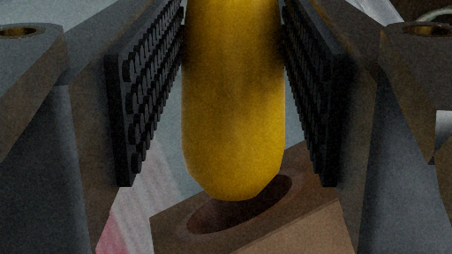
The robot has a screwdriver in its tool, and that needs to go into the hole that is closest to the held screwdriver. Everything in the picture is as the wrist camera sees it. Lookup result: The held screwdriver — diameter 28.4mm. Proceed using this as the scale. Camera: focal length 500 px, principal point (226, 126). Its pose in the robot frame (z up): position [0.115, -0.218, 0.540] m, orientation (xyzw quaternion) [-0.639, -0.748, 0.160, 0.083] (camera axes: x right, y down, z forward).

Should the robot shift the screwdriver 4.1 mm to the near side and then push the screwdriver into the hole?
Not yet. That move goes the wrong way. Tilt the screwdriver's back end 23.0 deg left and 4.8 deg to the far side, pivoting on its leading end. Shift the screwdriver 4.1 mm to the far side. Then push it straight in.
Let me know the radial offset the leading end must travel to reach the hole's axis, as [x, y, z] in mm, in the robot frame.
[-1.9, -0.9, -3.5]
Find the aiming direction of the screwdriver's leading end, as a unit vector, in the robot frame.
[0.83, 0.12, -0.54]
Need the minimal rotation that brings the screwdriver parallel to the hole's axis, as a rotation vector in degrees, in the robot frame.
[12, 2, 20]
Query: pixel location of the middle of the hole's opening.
(238, 202)
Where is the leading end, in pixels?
(233, 192)
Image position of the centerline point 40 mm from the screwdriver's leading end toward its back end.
(231, 48)
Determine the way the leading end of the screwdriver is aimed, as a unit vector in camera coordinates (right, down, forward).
[0.02, 0.98, 0.21]
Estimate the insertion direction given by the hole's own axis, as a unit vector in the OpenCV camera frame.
[0.41, 0.90, 0.17]
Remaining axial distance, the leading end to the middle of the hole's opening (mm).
4.7 mm
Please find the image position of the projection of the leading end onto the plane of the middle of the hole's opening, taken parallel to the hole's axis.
(240, 206)
